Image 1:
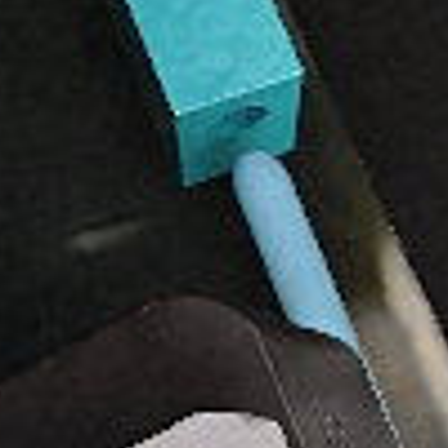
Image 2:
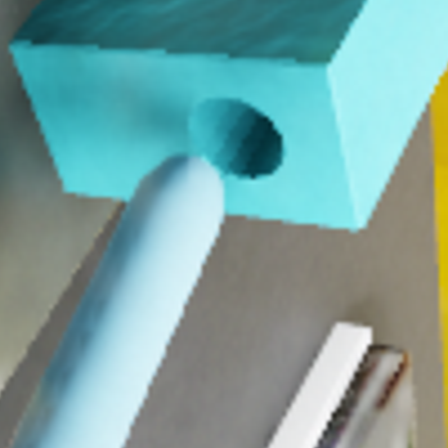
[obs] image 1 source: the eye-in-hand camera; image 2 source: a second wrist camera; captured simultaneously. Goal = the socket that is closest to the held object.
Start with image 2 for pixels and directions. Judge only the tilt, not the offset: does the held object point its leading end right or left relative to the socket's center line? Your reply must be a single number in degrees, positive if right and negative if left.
-5
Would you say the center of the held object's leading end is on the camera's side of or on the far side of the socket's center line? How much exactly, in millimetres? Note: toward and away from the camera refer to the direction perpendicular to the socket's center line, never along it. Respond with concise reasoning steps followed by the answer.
Image 2: leading end at [189, 180], socket at [236, 139]
Image 1: leading end at [252, 161], socket at [236, 121]
Let g be the gap along the axis, d the offset away from image 2's camera, and s the offset to the right in image 2
s ≈ -1.8 mm
In image 2 it looks 5.9 mm out along the axis: 0.75 g + 0.67 d + 0.01 s = 5.9
In image 1 it looks -0.2 mm across the axis (right is positive): 0.72 d + 0.69 s = -0.2
Solving: g = 6.6 mm, d = 1.4 mm
Answer: Far side, 1.4 mm
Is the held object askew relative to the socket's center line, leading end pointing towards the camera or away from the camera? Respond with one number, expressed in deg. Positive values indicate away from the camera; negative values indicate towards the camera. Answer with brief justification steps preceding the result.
Leading end at [189, 180]
30 mm back along its center line: [85, 404]
If it were straight, that would be at [50, 404]
The difference has a component of 16.1 px towards the camera
At about 5.46 px/mm, that's 16.1 / 5.46 = 2.9 mm
Its tail end leans asin(2.9 / 30) = 6° that way, so its leading end points away from the camera
Answer: 6
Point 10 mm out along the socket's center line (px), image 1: [259, 175]
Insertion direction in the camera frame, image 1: [-0.41, -0.89, 0.18]
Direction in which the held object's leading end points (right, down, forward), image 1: [-0.40, -0.86, 0.31]
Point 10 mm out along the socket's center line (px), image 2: [195, 205]
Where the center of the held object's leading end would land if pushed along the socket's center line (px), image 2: [216, 137]
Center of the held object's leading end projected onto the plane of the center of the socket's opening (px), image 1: [237, 126]
